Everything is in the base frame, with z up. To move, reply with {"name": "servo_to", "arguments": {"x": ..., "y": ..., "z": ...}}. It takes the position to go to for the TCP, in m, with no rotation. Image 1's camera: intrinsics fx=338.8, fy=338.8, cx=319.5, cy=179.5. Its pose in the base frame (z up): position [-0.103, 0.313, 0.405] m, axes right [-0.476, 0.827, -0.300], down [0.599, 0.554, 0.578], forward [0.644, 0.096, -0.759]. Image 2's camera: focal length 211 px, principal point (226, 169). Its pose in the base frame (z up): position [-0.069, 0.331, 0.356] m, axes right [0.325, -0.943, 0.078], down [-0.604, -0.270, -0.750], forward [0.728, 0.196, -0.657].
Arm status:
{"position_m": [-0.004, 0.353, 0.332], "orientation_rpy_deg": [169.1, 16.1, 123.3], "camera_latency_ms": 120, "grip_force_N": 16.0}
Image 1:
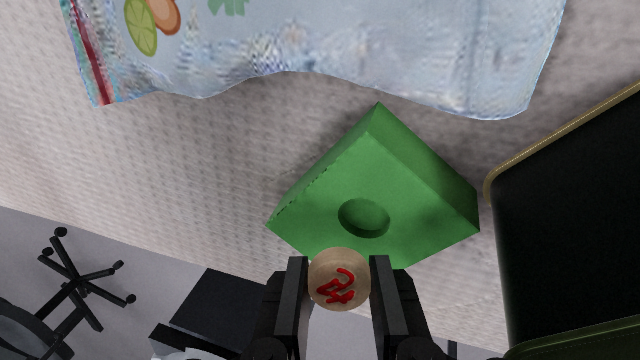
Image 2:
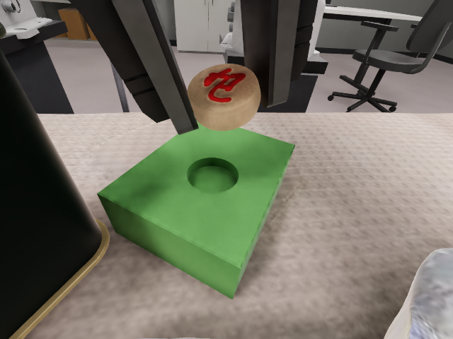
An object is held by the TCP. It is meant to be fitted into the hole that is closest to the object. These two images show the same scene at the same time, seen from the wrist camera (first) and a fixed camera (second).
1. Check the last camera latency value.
120 ms
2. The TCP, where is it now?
[-0.004, 0.353, 0.332]
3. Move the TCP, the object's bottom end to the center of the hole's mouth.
{"name": "servo_to", "arguments": {"x": 0.000, "y": 0.358, "z": 0.295}}
